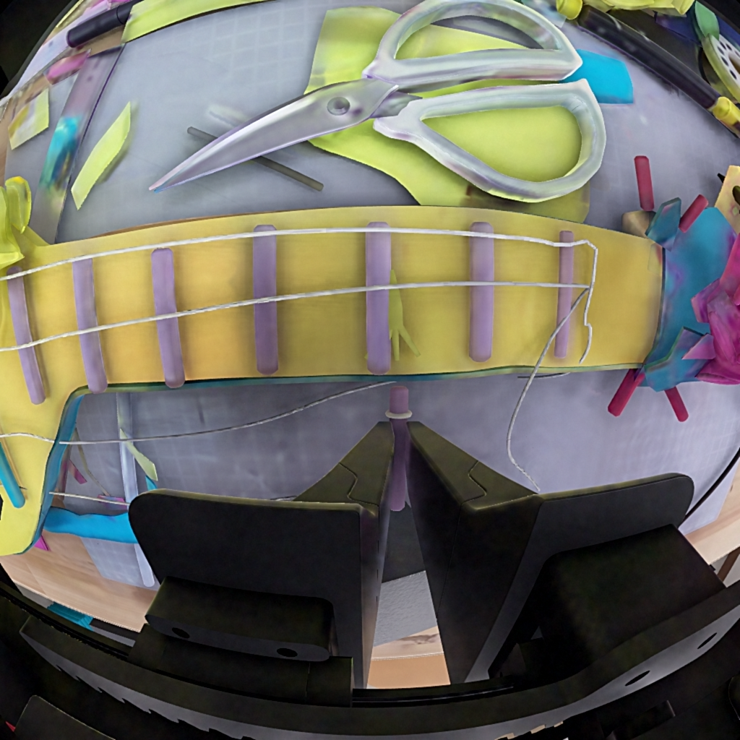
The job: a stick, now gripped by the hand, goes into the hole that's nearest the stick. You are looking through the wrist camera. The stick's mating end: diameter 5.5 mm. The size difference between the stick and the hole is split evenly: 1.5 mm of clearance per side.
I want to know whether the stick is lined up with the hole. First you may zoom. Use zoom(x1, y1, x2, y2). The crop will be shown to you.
zoom(310, 420, 490, 600)
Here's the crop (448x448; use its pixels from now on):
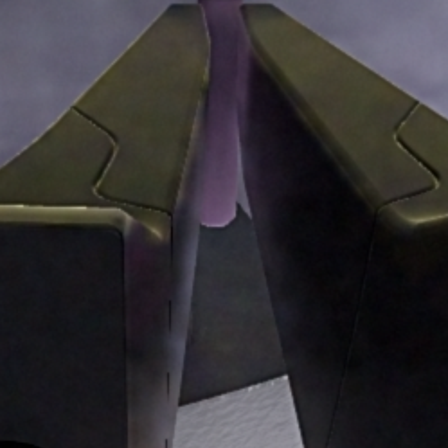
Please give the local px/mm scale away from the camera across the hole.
4.8
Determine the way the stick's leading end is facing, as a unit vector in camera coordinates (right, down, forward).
[0.00, 0.99, 0.13]
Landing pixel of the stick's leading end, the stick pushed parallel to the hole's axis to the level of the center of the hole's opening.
(208, 316)
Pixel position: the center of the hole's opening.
(175, 327)
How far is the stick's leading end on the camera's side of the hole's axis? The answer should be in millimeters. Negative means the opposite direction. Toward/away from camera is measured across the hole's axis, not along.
-2.5
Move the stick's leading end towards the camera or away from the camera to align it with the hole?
Towards
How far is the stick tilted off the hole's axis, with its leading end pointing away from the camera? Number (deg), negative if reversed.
-8
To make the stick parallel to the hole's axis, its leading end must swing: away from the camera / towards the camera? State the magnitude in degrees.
8 degrees away
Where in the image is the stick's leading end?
(214, 219)
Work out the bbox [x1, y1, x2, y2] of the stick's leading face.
[192, 209, 235, 229]
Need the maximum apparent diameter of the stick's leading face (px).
43
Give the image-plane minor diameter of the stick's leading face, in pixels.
20
